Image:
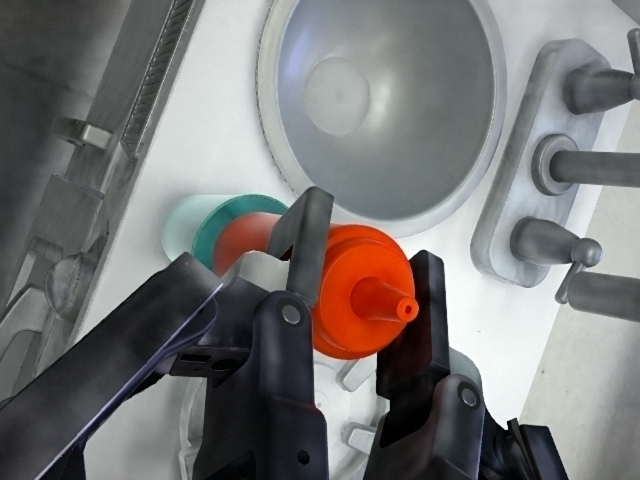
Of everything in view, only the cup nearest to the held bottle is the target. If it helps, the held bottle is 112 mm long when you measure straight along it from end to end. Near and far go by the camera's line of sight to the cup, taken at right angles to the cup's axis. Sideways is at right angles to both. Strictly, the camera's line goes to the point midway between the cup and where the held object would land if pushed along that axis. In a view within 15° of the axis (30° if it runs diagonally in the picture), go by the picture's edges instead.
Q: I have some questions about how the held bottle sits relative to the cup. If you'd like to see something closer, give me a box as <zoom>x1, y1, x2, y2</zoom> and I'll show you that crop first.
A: <zoom>190, 60, 550, 420</zoom>
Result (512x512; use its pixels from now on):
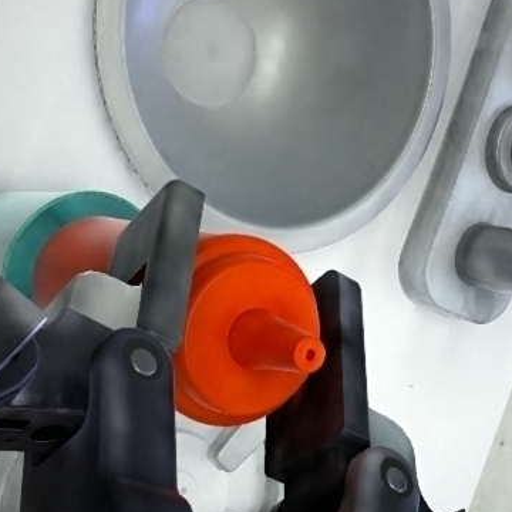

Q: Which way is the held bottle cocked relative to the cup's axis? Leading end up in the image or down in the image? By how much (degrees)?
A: 1.2° down

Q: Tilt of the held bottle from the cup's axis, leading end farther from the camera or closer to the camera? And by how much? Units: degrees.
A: 6.7° farther

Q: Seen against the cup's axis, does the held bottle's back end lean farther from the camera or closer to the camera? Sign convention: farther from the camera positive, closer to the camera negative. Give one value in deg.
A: -6.7
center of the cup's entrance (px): [88, 279]
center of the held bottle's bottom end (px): [94, 280]
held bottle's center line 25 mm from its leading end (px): [125, 291]
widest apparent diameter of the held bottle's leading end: 130 px
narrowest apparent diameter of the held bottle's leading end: 123 px
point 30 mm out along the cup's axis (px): [135, 300]
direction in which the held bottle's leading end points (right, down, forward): [-0.39, -0.08, 0.92]
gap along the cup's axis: 4 mm
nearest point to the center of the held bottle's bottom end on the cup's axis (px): [93, 282]
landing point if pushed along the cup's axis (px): [89, 278]
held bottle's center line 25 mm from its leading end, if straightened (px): [134, 298]
